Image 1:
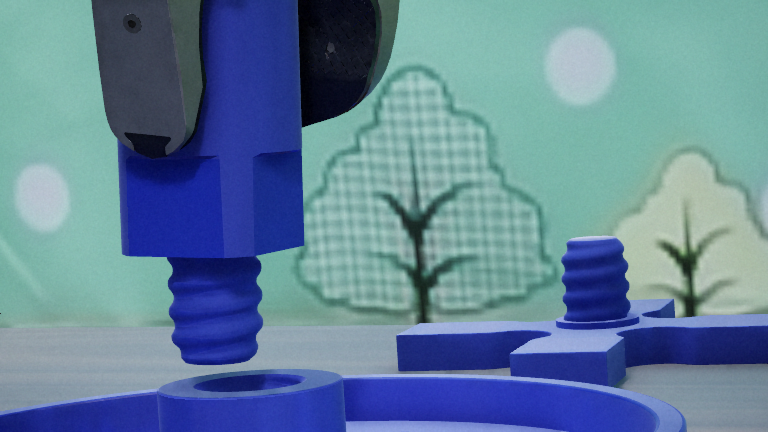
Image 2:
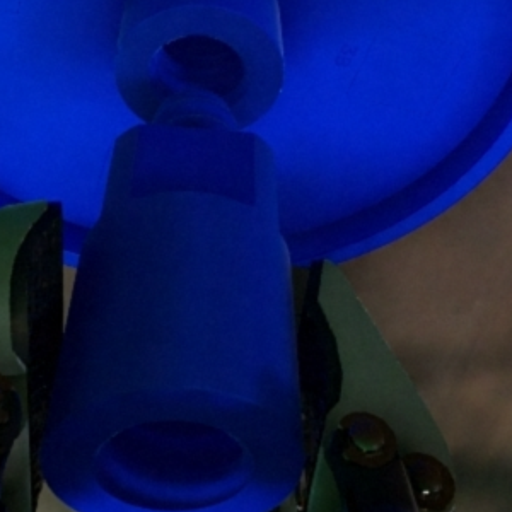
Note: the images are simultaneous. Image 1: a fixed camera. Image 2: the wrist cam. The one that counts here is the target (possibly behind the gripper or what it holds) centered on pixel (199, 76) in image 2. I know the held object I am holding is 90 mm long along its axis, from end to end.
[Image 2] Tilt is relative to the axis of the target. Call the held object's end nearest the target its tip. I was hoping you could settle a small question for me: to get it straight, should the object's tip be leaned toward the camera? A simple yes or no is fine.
Yes

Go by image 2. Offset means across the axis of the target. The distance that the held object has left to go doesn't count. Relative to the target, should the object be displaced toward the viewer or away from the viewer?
Toward the viewer

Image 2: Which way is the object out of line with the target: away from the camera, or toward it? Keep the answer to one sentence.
It is out of line away from the camera.

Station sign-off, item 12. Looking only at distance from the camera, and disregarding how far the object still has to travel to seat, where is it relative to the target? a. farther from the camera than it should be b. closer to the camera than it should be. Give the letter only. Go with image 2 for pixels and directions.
a
